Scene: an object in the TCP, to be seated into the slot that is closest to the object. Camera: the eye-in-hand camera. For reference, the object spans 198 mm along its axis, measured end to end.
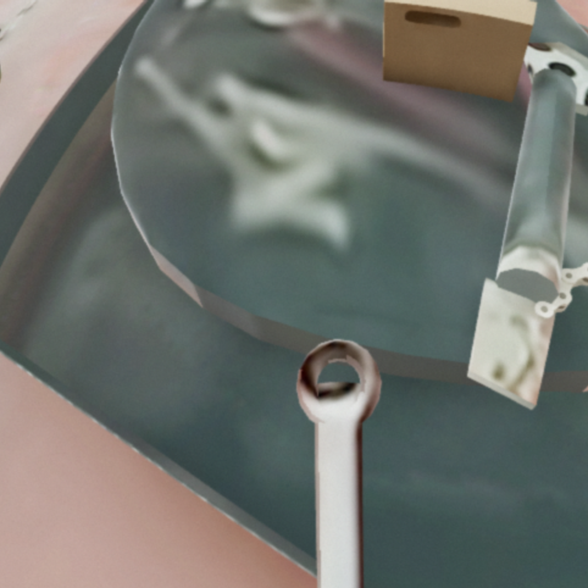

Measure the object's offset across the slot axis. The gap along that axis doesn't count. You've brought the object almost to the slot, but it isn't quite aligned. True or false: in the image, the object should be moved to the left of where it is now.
True
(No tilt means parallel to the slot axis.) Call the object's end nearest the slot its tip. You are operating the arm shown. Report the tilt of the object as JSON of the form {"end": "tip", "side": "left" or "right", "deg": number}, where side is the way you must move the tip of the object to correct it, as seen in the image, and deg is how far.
{"end": "tip", "side": "right", "deg": 13.8}
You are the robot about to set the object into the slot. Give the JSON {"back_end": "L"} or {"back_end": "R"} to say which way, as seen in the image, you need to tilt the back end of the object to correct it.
{"back_end": "L"}
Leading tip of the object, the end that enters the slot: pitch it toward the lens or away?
Away
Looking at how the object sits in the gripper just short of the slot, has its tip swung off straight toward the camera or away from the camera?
Its tip has swung 10.7° toward the camera.
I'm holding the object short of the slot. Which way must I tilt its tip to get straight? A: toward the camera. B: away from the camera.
B
